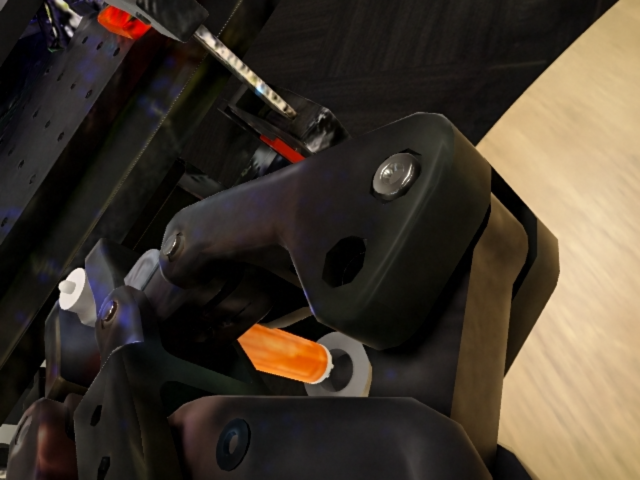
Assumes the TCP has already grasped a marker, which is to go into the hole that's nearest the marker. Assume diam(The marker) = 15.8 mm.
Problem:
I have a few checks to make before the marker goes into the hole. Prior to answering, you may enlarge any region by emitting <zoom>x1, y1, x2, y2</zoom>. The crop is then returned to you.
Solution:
<zoom>210, 280, 380, 450</zoom>
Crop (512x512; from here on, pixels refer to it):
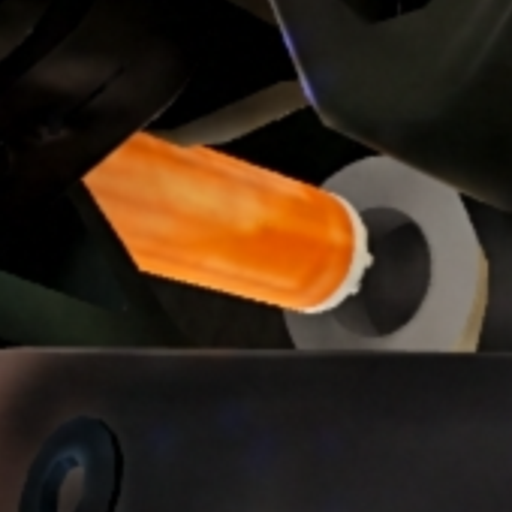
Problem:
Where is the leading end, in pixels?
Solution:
(337, 258)
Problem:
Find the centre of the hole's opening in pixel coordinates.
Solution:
(375, 271)
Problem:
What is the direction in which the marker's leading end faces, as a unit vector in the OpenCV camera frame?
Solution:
[0.58, 0.37, 0.73]
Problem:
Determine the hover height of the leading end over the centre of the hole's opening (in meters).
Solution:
0.002 m
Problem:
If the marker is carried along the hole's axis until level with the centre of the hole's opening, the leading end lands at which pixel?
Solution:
(344, 260)
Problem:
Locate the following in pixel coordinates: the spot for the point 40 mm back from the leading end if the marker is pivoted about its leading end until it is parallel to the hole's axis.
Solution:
(150, 199)
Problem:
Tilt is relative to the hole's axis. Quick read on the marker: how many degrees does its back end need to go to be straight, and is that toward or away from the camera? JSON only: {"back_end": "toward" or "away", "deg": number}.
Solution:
{"back_end": "toward", "deg": 2}
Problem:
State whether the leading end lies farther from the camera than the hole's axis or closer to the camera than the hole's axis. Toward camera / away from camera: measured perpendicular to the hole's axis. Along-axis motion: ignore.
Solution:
farther
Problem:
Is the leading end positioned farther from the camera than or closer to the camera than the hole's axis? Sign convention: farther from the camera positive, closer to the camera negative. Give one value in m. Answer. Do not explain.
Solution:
0.005
